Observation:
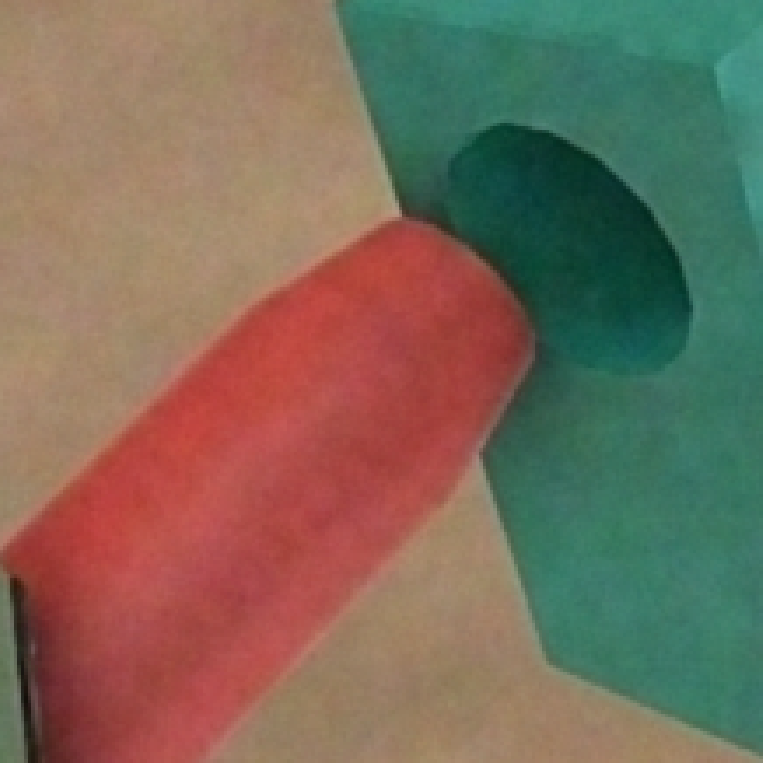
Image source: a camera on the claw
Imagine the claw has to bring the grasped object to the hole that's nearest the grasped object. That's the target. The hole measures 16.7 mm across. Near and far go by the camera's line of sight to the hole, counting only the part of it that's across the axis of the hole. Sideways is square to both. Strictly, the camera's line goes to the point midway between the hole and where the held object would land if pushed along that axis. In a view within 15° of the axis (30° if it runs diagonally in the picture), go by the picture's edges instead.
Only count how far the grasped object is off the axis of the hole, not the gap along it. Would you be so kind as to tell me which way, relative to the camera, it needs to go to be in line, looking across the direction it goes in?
Toward the camera

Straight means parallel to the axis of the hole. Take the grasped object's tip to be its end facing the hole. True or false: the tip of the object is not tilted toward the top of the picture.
False

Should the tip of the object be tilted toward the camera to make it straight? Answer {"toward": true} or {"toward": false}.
{"toward": false}
